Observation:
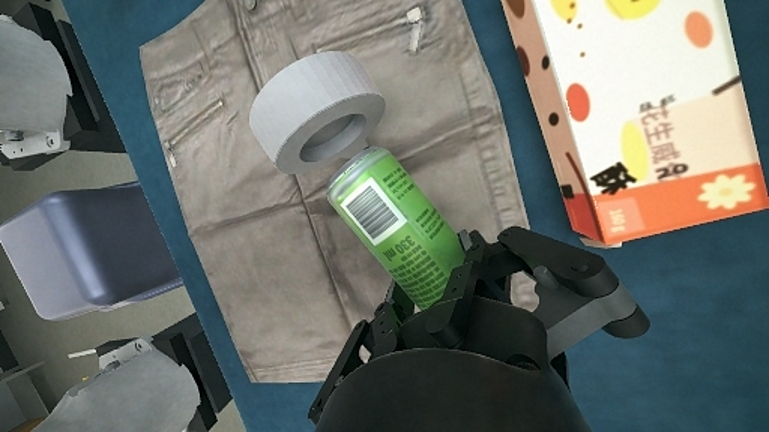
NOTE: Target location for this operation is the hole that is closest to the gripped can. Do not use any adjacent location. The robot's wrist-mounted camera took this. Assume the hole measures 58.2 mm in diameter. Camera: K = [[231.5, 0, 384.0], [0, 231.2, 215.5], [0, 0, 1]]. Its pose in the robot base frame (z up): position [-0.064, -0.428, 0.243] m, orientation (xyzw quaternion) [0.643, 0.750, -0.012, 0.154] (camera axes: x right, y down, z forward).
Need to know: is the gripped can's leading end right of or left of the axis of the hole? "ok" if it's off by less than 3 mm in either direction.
ok
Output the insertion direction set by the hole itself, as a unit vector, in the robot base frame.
[-0.75, -0.66, 0.00]
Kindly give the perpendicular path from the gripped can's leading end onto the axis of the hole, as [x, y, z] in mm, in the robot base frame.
[1.3, -1.4, -7.3]
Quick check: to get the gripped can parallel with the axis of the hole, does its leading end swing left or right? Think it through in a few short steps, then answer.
Leading end at [351, 167]
50 mm back along its center line: [395, 220]
If it were straight, that would be at [388, 224]
The difference has a component of 7.9 px right
At about 1.36 px/mm, that's 7.9 / 1.36 = 5.8 mm
Its tail end leans asin(5.8 / 50) = 7° that way, so its leading end points left
=> right
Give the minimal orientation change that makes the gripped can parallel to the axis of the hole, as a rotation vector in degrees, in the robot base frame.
[3, -3, -6]
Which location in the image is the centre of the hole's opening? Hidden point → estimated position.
[334, 140]
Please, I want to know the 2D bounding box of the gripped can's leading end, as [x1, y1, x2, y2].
[325, 145, 376, 188]
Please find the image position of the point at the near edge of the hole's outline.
[325, 125]
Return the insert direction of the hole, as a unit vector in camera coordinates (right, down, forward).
[-0.54, -0.84, -0.02]
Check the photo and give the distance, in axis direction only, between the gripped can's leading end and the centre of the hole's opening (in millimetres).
26.3
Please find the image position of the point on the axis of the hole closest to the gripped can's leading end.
[353, 169]
